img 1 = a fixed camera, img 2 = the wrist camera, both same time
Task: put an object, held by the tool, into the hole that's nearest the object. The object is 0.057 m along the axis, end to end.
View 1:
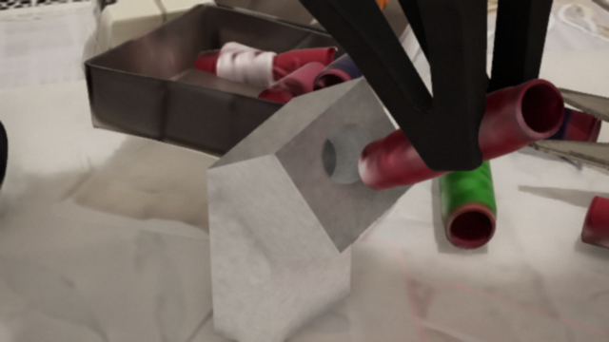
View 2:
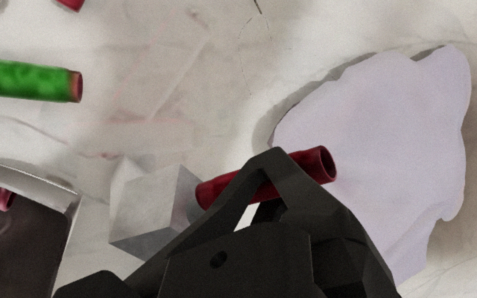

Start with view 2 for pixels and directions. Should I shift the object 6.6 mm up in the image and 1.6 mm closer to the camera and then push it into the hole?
No. That move goes the wrong way. Tilt the object's tail end 6° farther from the camera, pivoting on its leading end. Shift the object 6.6 mm down in the image and 1.6 mm closer to the camera. Then guide it straight in.
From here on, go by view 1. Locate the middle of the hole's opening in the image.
(348, 153)
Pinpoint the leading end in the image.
(380, 165)
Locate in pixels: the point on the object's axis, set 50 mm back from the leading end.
(518, 116)
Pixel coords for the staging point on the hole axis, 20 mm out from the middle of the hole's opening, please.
(396, 142)
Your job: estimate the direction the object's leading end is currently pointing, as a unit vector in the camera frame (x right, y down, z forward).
[-0.55, 0.21, 0.81]
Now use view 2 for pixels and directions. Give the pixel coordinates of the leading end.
(206, 197)
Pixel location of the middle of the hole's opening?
(198, 216)
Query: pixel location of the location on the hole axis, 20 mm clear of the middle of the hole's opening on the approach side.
(237, 205)
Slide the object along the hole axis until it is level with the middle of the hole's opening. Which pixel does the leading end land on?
(196, 200)
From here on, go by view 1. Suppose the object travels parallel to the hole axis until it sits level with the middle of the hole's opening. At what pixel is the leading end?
(367, 167)
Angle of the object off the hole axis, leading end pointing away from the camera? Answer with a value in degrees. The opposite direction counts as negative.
-2
